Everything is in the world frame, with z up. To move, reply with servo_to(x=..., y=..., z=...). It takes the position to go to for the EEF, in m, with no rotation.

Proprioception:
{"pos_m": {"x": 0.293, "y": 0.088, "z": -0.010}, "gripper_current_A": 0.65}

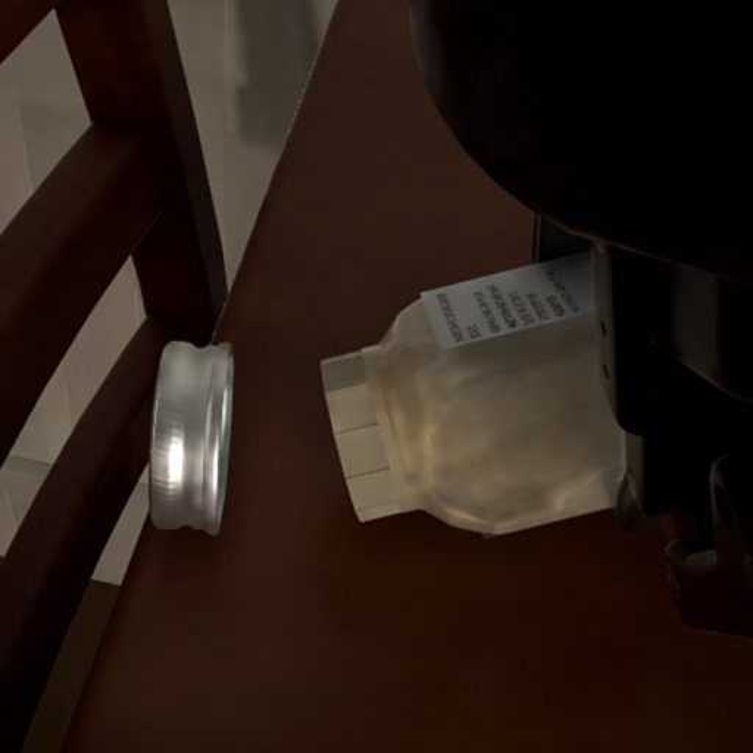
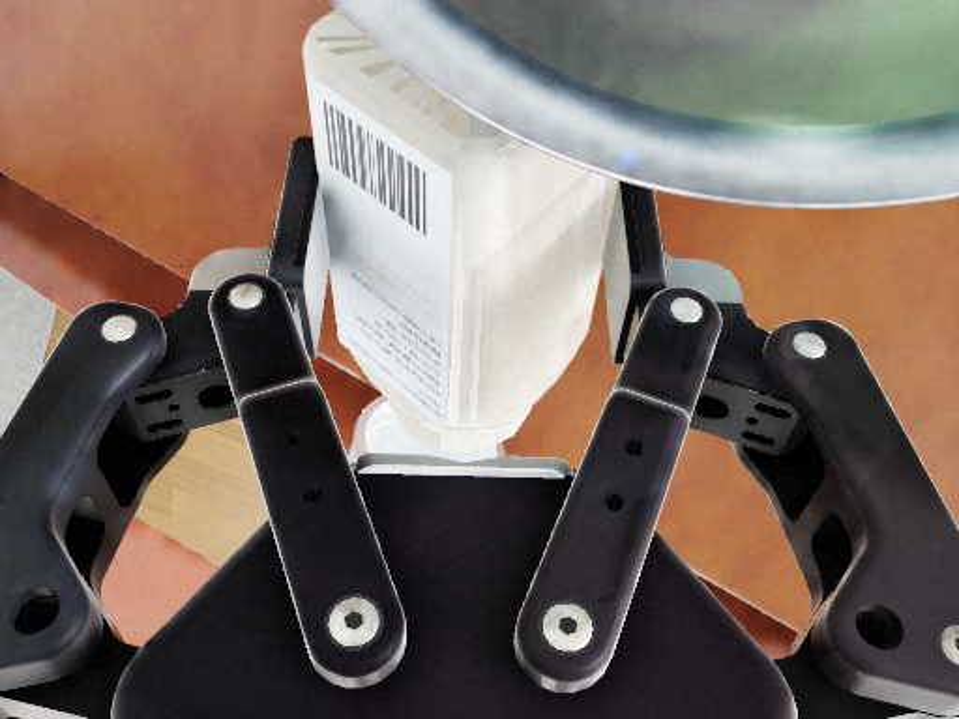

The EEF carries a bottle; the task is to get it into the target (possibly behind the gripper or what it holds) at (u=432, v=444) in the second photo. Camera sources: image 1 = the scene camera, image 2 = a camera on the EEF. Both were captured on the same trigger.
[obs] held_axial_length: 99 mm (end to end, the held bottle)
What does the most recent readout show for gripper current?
0.65 A
